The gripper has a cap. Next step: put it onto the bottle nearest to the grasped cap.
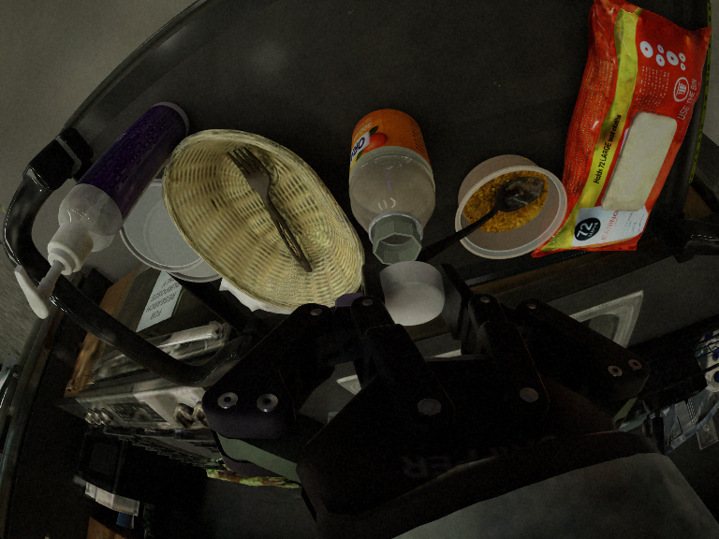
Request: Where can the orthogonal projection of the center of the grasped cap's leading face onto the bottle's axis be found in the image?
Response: (402, 298)
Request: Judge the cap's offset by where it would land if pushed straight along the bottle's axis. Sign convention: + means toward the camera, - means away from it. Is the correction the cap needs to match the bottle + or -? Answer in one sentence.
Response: The correction is -.
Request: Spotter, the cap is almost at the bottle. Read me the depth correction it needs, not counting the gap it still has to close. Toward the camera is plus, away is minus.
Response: -11.6 mm
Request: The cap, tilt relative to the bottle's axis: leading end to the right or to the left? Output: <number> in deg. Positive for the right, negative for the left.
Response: 0.8
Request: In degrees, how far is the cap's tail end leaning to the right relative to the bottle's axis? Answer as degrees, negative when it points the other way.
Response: -0.8
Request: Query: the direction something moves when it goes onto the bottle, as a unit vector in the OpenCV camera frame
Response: [0.00, -0.75, 0.66]
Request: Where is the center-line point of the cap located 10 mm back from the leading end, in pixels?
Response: (409, 300)
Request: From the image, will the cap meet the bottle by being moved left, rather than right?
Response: Yes
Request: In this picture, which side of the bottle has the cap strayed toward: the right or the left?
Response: It has strayed toward the right.
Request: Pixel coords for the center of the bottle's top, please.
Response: (397, 250)
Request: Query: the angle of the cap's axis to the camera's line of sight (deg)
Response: 50.5
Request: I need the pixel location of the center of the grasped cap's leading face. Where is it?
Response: (408, 284)
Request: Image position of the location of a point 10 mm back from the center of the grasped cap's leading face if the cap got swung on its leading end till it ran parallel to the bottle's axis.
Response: (410, 300)
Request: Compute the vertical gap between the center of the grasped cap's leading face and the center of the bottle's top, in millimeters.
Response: 35.0
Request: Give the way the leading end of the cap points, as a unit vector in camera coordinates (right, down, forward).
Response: [0.02, -0.74, 0.67]
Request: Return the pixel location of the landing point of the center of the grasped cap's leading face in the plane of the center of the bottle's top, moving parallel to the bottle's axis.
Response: (402, 235)
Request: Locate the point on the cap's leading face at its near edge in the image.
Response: (406, 260)
